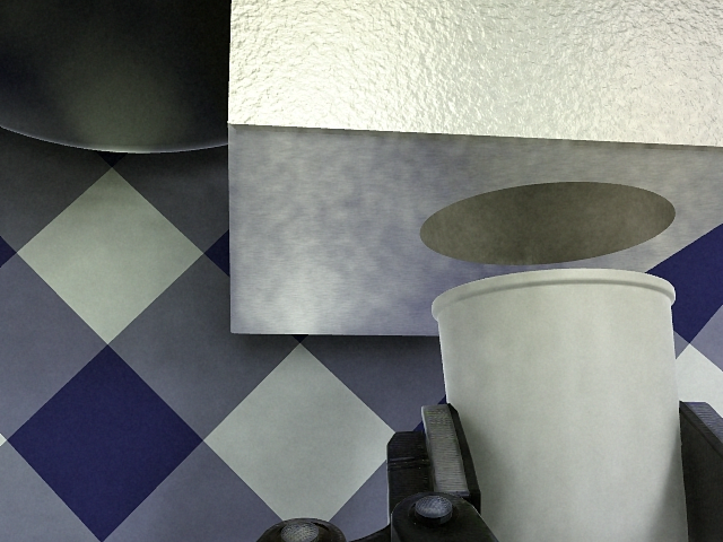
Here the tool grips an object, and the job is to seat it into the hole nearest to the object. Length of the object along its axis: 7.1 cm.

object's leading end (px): (550,299)
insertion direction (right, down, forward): [-0.02, -0.96, 0.29]
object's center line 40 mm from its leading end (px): (568,513)
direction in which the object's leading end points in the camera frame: [-0.02, -0.96, 0.28]
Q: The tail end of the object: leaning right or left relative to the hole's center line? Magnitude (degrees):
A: left, 0.1°
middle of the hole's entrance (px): (544,228)
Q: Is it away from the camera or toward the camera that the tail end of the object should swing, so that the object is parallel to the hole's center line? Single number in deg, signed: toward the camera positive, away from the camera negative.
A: +0.7
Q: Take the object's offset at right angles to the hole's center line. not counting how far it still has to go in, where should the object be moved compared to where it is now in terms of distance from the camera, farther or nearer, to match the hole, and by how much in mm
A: nearer, 5 mm
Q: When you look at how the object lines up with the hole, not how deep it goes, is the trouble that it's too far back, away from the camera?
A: Yes
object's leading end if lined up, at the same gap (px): (550,293)
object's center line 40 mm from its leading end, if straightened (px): (569,513)
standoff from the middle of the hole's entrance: 13 mm
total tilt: 0.7°
